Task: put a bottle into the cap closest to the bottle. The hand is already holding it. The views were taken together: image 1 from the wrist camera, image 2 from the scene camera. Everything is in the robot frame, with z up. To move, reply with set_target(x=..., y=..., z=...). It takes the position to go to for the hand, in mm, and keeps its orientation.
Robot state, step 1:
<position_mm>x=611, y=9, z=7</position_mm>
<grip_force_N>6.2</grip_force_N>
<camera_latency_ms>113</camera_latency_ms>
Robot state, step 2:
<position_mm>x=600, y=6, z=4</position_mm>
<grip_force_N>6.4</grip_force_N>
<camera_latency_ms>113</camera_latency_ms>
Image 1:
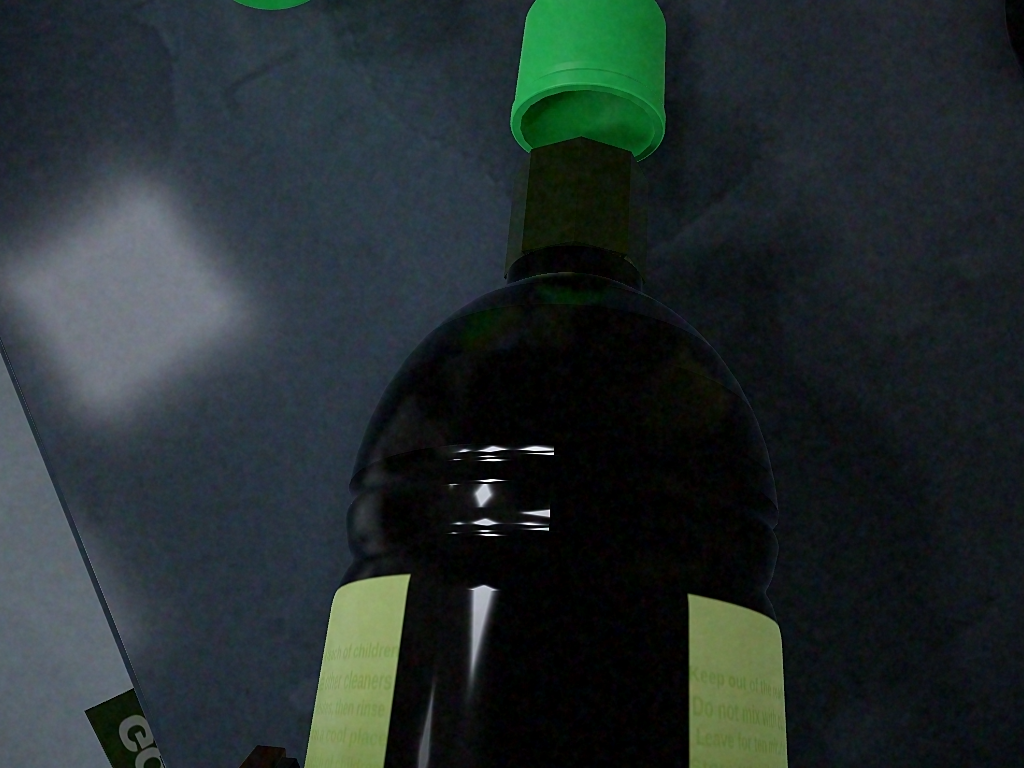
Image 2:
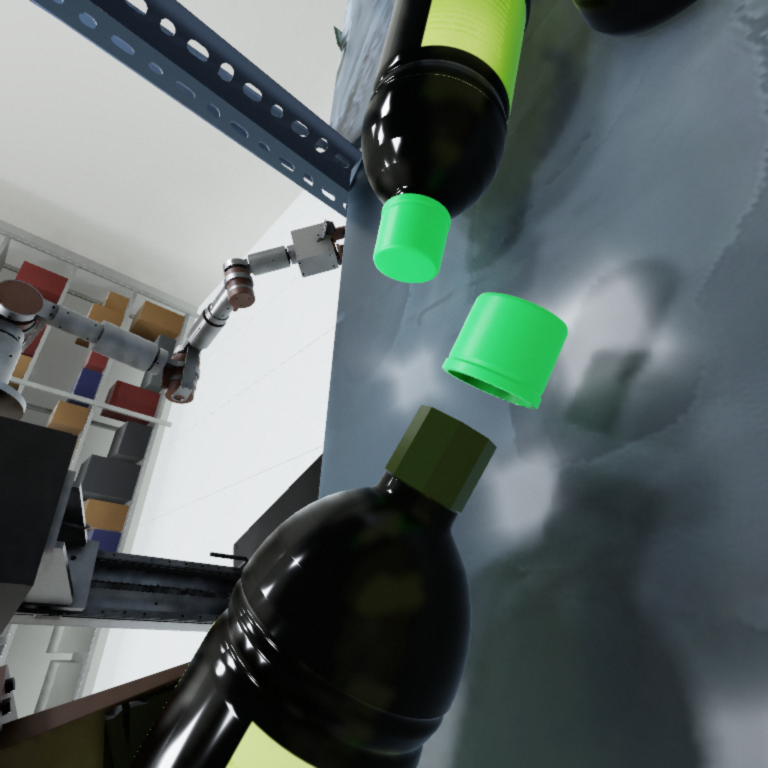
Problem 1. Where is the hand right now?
x=600, y=6, z=4
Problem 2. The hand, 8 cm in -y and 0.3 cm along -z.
set_target(x=600, y=-74, z=1)
